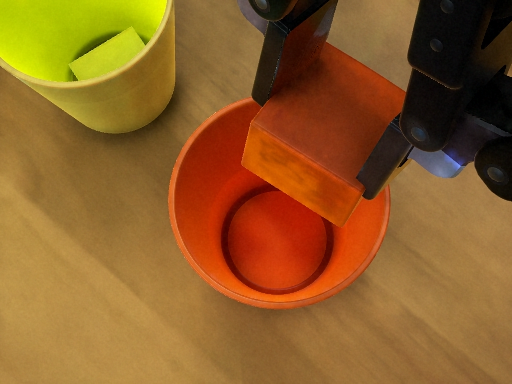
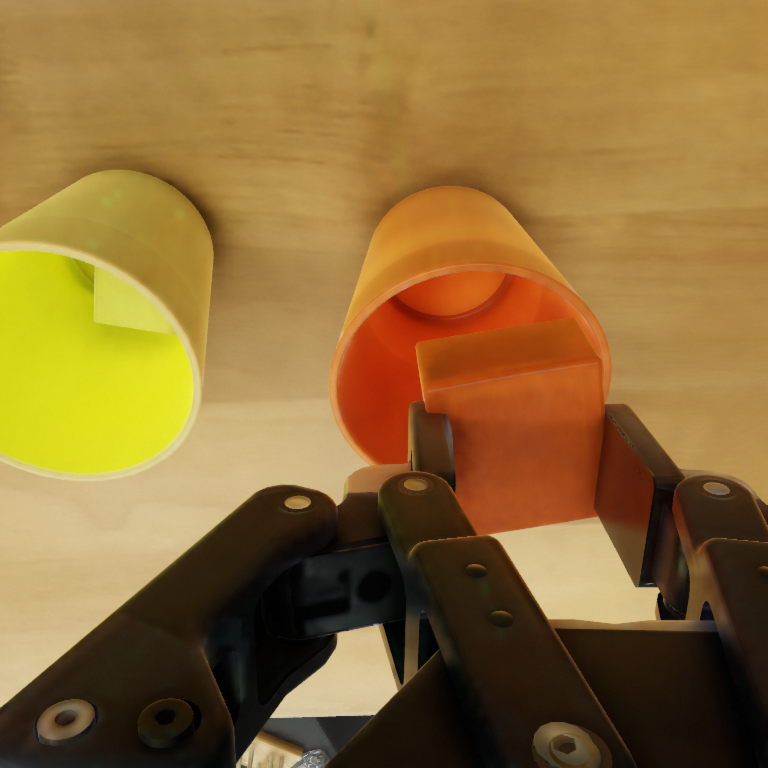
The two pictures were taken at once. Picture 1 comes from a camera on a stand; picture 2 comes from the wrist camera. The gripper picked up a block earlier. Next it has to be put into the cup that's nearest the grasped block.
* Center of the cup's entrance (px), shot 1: (279, 196)
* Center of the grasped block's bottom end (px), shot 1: (320, 155)
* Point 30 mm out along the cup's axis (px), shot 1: (280, 172)
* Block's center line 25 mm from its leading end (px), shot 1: (338, 115)
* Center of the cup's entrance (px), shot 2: (469, 390)
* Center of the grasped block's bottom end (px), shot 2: (502, 400)
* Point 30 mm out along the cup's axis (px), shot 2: (482, 461)
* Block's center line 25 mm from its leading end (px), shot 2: (519, 447)
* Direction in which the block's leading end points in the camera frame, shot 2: [0.00, -0.38, 0.93]
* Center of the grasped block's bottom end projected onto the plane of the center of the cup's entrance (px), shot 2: (490, 346)
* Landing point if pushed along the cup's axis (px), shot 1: (315, 176)
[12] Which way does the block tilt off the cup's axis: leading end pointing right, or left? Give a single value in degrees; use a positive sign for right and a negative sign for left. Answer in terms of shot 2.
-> -2.3
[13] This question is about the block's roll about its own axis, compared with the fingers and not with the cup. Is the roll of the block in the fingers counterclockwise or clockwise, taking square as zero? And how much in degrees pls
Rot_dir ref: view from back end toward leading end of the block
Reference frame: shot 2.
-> Counterclockwise, 10.1°
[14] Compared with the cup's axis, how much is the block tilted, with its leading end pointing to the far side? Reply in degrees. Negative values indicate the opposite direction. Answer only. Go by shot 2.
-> 12.2
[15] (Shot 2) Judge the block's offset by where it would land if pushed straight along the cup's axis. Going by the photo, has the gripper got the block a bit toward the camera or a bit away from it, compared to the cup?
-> A bit toward the camera, 12.6 mm.
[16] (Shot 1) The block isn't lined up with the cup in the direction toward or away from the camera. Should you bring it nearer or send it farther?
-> Nearer
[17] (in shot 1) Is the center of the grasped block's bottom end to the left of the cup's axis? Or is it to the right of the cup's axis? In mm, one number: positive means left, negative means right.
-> -11.7
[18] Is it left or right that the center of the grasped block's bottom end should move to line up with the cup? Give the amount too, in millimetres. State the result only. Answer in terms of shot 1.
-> Left, 11.7 mm
